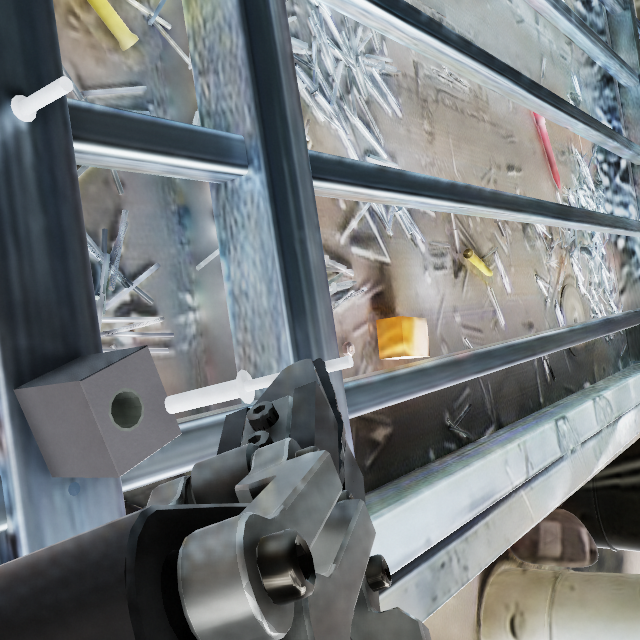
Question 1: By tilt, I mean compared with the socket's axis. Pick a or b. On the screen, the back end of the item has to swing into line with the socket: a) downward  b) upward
a

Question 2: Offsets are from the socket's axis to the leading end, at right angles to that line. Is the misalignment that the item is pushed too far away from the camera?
No

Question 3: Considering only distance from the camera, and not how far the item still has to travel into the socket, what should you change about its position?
Move it farther from the camera

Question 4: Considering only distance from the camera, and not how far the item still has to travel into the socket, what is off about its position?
It is too close to the camera

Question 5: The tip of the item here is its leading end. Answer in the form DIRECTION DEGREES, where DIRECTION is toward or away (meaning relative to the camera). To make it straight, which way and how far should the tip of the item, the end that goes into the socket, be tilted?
away 12

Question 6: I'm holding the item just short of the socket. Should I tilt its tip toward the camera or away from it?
Away from the camera.

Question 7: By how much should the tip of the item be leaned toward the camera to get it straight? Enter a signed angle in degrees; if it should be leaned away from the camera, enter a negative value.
-12°
